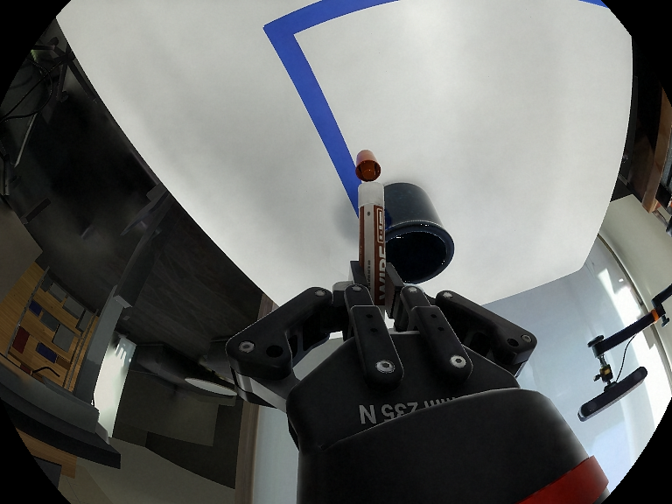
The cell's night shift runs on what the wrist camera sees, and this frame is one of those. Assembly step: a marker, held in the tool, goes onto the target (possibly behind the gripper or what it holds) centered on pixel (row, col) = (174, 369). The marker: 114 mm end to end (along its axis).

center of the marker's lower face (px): (370, 187)
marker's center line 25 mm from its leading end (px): (371, 220)
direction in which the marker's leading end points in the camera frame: [0.02, -0.98, 0.19]
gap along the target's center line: 6 mm
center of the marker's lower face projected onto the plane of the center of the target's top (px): (370, 182)
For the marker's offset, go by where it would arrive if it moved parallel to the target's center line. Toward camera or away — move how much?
7 mm toward the camera.
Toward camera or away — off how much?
7 mm away from the camera.
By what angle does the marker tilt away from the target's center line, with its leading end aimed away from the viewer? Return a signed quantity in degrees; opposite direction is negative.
-31
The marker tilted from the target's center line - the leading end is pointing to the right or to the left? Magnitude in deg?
8° right
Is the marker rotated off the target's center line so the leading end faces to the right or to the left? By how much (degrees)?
8° right
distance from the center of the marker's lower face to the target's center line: 7 mm
